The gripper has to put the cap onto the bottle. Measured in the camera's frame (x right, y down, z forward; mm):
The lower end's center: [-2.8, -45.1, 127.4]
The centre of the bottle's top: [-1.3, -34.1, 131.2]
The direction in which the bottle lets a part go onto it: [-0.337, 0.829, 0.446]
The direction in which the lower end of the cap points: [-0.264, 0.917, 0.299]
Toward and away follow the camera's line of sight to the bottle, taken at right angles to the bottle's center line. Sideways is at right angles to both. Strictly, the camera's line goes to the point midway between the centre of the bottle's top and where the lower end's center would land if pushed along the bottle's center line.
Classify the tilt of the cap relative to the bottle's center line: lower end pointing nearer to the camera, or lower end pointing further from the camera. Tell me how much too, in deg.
nearer, 10°
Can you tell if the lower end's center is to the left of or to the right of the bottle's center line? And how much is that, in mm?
left, 5.3 mm
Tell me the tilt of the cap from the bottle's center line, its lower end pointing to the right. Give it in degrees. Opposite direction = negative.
5
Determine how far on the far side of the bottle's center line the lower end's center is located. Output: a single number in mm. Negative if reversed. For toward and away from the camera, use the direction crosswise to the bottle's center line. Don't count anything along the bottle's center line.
1.5
